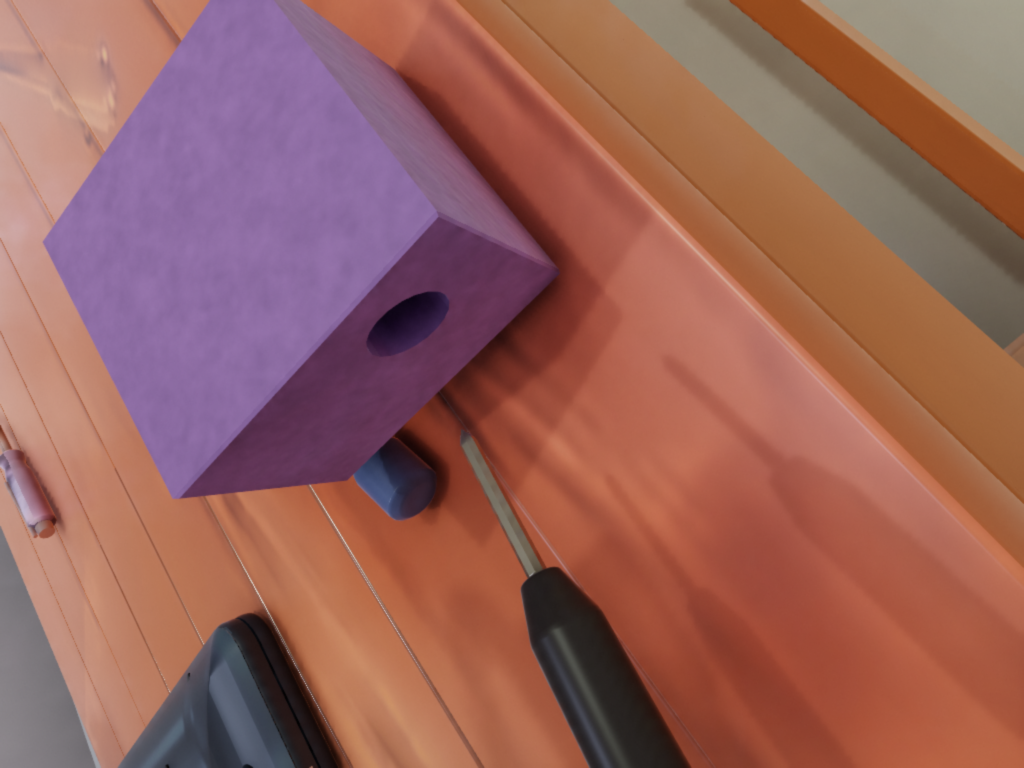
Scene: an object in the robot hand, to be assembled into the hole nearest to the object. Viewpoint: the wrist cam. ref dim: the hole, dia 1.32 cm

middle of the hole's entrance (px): [408, 325]
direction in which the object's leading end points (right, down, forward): [-0.45, -0.76, 0.48]

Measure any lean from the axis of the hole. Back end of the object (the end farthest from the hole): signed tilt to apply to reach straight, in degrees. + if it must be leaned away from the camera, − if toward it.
9.2°

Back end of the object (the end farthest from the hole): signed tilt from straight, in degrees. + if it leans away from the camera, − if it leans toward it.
-9.2°
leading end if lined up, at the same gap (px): [472, 415]

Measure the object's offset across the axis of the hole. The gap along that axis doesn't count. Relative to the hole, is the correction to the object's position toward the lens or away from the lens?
Toward the lens

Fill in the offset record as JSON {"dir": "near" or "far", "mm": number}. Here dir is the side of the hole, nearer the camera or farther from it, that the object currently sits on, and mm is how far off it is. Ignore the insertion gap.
{"dir": "far", "mm": 2.0}

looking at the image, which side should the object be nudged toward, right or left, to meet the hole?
right

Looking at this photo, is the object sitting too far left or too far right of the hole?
It's sitting too far left.
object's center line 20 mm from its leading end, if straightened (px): [547, 554]
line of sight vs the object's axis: 62.6 degrees

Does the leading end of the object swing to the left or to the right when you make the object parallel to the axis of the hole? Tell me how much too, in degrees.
left, 5.9 degrees

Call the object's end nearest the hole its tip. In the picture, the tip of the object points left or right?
right
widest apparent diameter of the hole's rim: 95 px
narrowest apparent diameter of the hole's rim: 44 px
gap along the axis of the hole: 16.0 mm
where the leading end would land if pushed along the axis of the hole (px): [399, 339]
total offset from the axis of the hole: 3.0 mm
